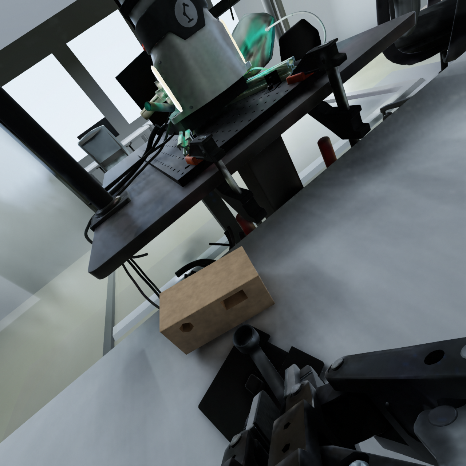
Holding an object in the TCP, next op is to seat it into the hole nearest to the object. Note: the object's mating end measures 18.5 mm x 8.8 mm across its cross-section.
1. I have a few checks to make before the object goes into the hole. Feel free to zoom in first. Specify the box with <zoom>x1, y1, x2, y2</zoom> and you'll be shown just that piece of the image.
<zoom>110, 260, 300, 450</zoom>
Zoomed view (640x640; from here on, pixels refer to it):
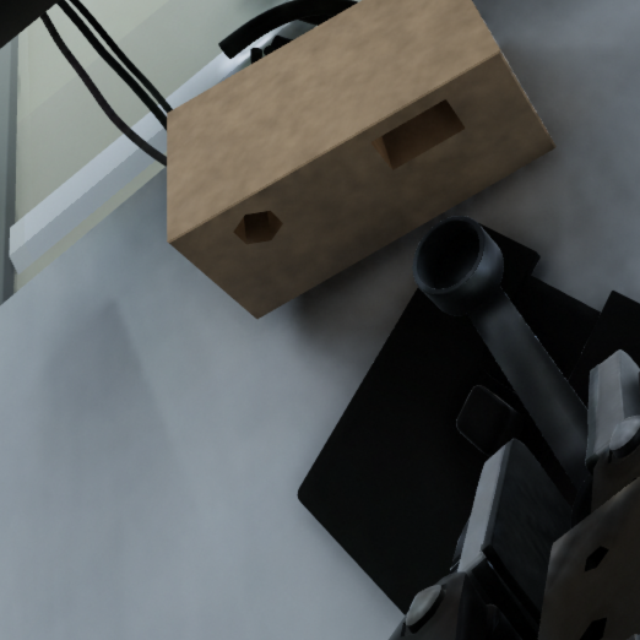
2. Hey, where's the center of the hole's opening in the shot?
(418, 135)
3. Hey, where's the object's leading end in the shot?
(440, 238)
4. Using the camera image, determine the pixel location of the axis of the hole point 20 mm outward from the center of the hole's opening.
(440, 192)
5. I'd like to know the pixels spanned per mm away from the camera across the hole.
2.7
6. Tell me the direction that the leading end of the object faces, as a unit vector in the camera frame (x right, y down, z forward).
[-0.38, -0.24, 0.89]
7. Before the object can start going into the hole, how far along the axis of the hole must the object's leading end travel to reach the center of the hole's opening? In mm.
32 mm
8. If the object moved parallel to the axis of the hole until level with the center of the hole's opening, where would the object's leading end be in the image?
(406, 141)
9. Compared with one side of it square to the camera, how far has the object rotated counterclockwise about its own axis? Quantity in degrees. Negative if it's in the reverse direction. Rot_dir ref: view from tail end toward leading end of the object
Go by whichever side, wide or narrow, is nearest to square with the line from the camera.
6
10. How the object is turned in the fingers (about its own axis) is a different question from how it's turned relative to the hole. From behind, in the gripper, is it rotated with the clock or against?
with
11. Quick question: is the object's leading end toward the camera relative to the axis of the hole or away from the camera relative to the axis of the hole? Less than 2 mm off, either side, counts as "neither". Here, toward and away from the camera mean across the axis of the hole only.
neither
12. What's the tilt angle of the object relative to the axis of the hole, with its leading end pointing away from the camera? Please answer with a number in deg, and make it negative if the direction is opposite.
10
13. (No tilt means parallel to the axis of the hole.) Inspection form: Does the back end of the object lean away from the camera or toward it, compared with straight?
The back end leans 10° toward the camera.
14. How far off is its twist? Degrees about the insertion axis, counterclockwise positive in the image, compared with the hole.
+4
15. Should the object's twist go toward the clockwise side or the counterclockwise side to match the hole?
clockwise
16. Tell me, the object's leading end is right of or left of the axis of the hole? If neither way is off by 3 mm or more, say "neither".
left
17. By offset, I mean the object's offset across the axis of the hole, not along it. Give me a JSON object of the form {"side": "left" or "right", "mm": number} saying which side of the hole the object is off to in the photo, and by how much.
{"side": "left", "mm": 4}
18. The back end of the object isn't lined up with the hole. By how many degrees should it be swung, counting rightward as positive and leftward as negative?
-11°
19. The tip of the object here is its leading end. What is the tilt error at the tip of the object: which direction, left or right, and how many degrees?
Left, 11°
